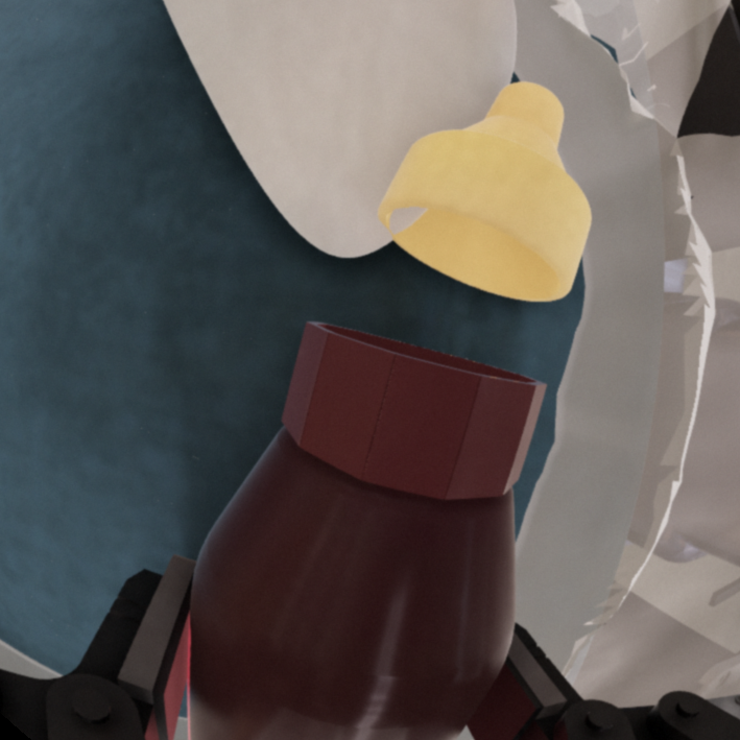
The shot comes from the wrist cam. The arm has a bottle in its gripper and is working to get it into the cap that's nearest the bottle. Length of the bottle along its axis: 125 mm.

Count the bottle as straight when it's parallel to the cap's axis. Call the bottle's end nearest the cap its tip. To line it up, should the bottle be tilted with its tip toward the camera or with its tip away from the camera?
Tilt it 7° with its tip away from the camera.
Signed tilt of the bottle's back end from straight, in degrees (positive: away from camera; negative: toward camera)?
+7°
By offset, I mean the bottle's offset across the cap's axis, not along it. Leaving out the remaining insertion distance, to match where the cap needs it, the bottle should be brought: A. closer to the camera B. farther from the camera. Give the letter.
B
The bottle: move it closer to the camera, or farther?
Farther
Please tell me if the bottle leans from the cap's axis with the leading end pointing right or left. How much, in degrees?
9 degrees left
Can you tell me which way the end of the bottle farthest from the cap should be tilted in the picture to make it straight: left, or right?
Left
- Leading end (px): [427, 353]
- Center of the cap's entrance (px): [470, 258]
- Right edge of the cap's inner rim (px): [555, 294]
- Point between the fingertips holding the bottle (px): [331, 627]
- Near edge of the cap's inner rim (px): [485, 224]
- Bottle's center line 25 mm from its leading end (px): [385, 500]
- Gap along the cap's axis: 22.6 mm
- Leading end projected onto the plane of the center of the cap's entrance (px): [481, 225]
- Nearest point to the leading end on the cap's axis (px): [426, 359]
